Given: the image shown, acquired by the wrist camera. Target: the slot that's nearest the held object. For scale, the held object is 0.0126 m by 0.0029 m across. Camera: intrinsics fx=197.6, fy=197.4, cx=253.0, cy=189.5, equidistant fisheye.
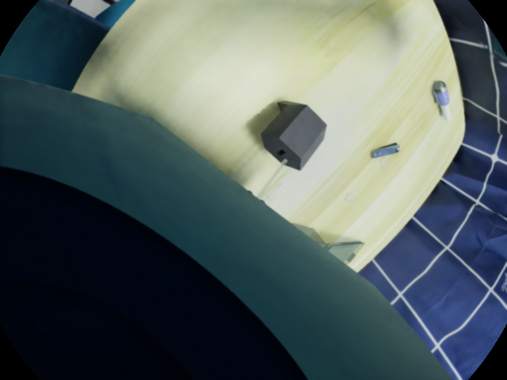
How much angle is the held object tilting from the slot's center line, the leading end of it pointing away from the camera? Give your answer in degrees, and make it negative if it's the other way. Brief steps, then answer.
If it were straight, the held object would be seen about 70° from end-on
It's seen about 78° from end-on
Its tail end leans 78 - 70 = 8° further from the camera, so its leading end points nearer to the camera
=> -8
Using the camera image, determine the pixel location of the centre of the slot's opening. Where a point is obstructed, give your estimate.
(281, 152)
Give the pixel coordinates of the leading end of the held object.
(285, 160)
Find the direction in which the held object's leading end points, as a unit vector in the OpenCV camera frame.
[0.61, -0.79, 0.00]
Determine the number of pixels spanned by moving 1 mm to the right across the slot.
1.2
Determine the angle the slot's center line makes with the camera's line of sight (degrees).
69°
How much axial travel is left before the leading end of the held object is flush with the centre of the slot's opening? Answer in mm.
2.7 mm
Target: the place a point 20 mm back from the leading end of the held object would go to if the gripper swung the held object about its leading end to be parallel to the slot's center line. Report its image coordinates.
(270, 179)
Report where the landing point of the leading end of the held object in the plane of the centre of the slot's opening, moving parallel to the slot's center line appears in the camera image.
(287, 158)
